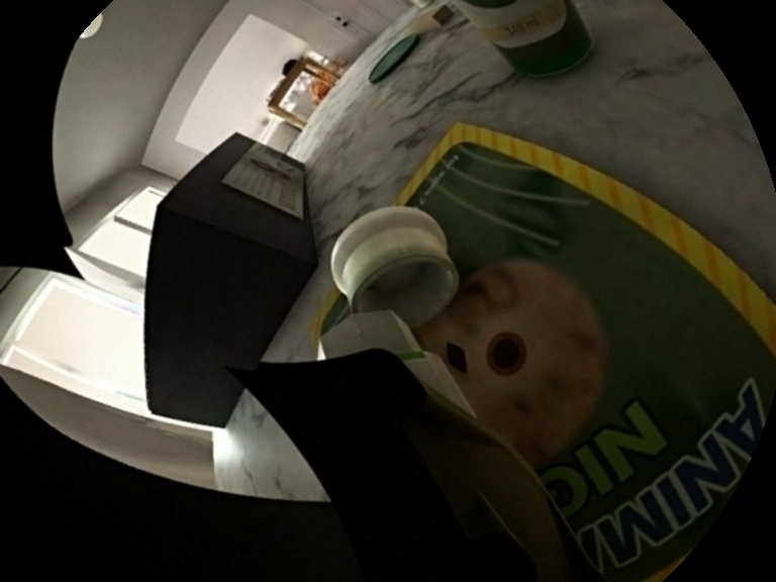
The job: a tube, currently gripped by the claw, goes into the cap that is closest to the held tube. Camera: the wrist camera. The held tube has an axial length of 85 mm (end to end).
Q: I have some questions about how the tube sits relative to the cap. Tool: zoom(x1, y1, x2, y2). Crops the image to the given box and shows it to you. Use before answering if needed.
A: zoom(160, 170, 480, 490)
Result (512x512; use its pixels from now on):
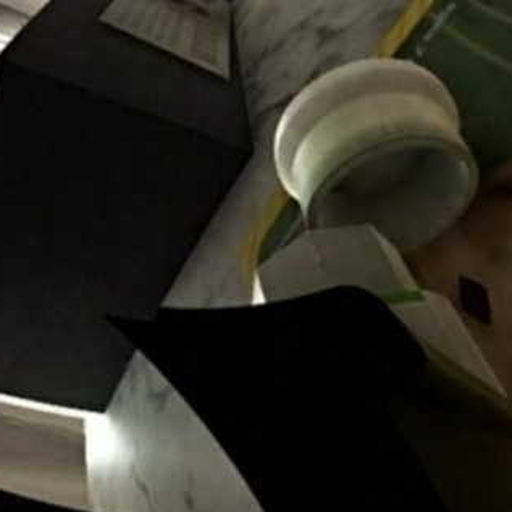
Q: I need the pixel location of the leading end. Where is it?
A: (324, 278)
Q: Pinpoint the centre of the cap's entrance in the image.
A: (395, 206)
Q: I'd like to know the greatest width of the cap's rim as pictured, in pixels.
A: 160 px
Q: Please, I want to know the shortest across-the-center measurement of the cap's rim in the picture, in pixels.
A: 97 px
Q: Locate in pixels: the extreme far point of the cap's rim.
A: (404, 248)
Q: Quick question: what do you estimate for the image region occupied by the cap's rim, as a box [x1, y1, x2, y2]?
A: [318, 145, 469, 254]
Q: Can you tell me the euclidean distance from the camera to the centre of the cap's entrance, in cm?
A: 7.0 cm
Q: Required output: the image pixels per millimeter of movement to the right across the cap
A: 6.3
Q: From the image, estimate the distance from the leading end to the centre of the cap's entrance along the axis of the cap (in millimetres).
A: 6.7 mm
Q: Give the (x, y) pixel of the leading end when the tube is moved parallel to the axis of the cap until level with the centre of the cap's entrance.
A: (315, 243)
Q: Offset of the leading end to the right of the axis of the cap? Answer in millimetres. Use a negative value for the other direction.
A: -14.1
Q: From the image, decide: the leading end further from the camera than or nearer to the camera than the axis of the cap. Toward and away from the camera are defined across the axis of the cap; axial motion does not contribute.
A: Further
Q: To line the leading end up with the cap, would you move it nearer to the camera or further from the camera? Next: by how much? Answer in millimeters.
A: Nearer, 2.5 mm
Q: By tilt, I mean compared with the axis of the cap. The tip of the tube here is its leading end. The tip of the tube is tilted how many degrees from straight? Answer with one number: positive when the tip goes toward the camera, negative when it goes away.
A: -2.8°
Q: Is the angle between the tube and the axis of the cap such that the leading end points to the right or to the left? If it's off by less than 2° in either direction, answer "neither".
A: Left
